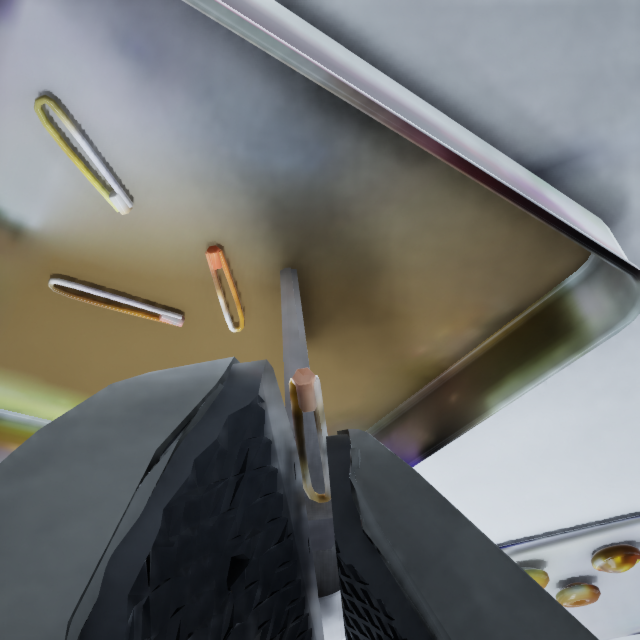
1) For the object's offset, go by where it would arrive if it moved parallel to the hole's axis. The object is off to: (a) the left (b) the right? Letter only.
b
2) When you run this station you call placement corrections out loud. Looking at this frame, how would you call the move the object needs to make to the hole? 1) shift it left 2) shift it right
1
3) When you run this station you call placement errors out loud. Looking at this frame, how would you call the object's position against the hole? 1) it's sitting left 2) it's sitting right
2
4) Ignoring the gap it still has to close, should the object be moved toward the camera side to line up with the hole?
Yes
